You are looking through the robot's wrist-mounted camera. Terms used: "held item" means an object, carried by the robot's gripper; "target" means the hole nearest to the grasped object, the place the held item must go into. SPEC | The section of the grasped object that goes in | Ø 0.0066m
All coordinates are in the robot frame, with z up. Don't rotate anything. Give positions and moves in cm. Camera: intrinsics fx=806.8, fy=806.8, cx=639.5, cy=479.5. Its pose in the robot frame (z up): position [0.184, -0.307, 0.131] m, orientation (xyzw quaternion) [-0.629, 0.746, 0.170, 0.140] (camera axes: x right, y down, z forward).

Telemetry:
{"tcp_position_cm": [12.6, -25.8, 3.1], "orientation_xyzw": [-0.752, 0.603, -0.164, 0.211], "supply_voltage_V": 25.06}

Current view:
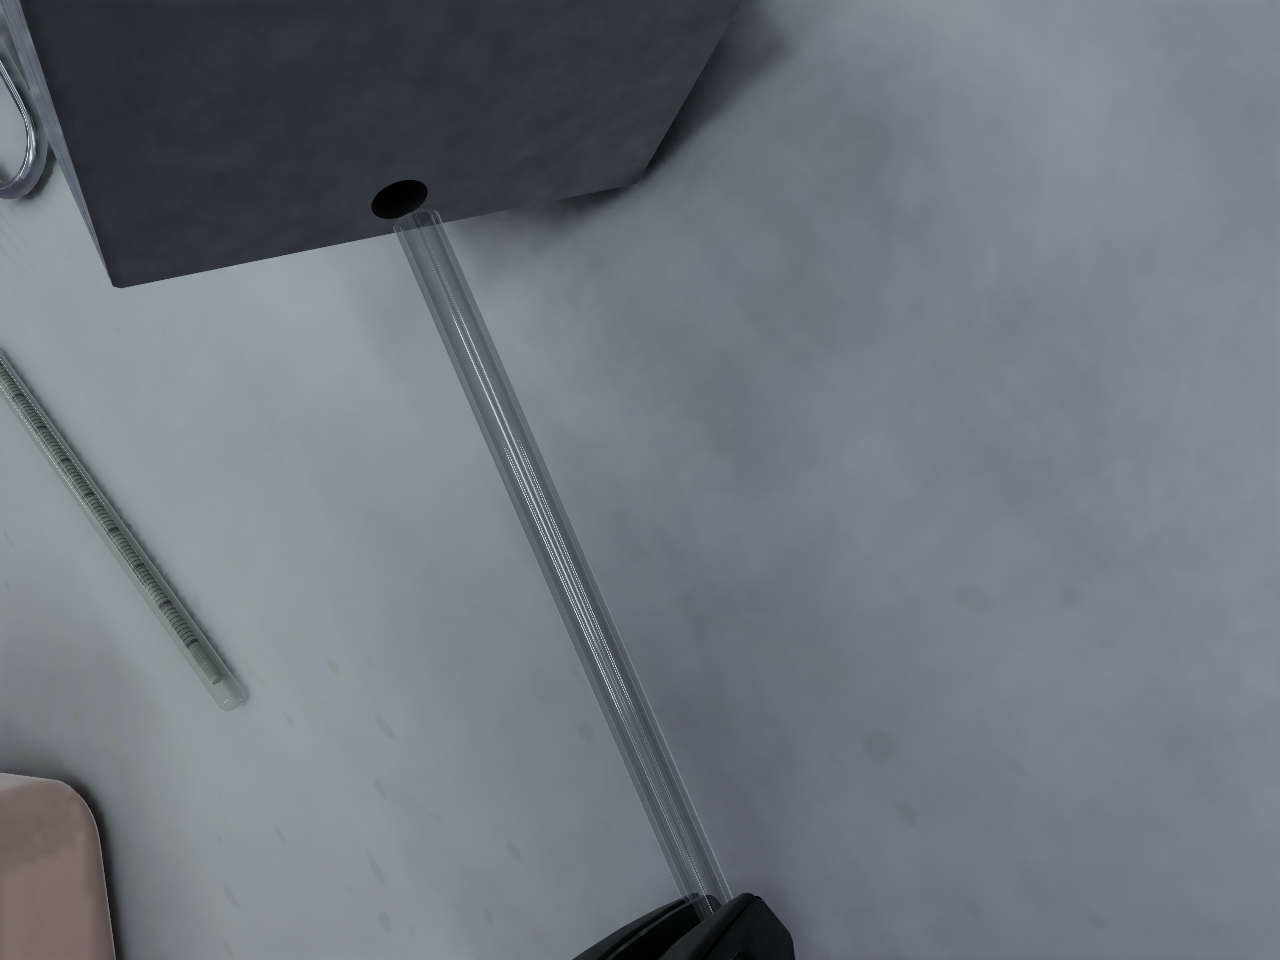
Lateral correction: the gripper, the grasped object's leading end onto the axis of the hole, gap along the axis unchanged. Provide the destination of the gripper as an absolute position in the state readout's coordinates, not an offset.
[12.6, -25.8, 3.3]

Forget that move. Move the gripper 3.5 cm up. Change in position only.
[0.0, 0.0, 3.5]
